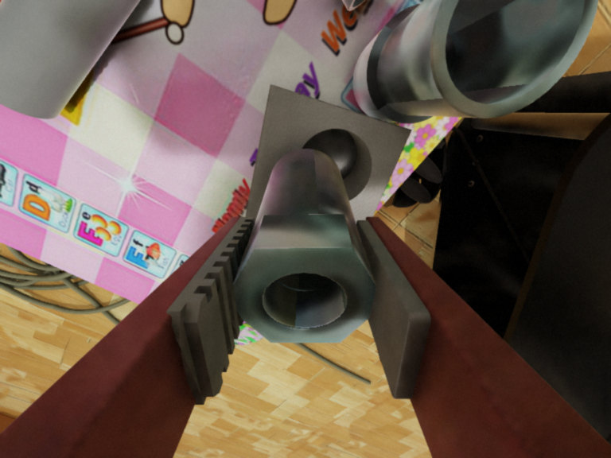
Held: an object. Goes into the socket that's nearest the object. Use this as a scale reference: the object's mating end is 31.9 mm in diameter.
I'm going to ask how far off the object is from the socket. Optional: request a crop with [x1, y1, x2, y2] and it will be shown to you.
[190, 70, 450, 330]
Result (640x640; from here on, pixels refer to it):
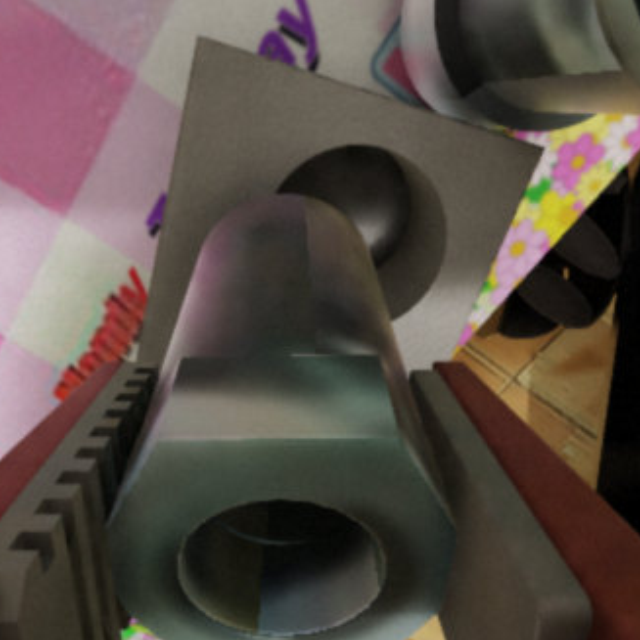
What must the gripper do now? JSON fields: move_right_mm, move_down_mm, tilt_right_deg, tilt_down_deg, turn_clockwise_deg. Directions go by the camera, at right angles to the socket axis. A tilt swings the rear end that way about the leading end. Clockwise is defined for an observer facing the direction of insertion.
{"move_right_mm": 12.8, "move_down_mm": -5.4, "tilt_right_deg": 0, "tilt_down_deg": -8, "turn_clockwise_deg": 0}
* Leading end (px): [285, 283]
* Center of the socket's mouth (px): [353, 244]
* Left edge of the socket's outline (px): [261, 244]
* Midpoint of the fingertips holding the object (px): [283, 434]
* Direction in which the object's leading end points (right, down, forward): [0.01, -0.57, 0.82]
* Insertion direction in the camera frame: [0.01, -0.44, 0.90]
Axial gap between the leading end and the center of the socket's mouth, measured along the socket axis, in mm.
Can't tell exactly from nearly end-on: about 0 to 10 mm. A look from the side would help.
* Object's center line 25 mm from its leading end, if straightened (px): [283, 331]
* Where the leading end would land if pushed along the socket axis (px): [285, 272]
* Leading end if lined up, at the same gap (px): [357, 253]
